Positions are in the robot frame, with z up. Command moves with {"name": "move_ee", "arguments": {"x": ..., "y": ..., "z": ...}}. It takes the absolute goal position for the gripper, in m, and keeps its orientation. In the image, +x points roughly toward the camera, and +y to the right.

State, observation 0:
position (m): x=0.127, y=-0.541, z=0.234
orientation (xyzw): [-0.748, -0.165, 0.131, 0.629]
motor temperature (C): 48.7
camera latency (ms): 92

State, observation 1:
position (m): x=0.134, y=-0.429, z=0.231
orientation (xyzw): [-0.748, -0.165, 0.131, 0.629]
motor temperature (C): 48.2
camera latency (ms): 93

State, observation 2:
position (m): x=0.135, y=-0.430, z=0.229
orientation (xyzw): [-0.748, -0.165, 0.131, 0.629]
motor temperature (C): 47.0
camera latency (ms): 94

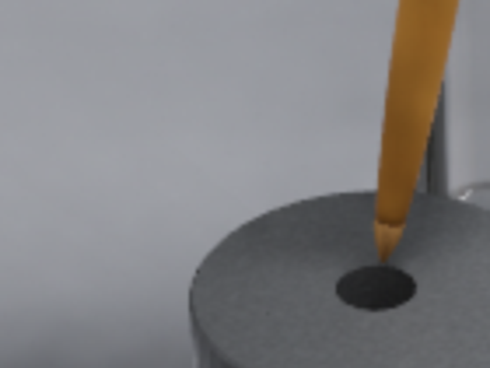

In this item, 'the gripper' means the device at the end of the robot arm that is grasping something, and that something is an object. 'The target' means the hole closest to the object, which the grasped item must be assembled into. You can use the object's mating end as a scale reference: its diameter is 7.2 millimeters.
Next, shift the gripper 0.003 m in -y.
{"name": "move_ee", "arguments": {"x": 0.135, "y": -0.433, "z": 0.229}}
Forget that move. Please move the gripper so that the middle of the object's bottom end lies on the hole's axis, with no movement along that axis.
{"name": "move_ee", "arguments": {"x": 0.140, "y": -0.431, "z": 0.229}}
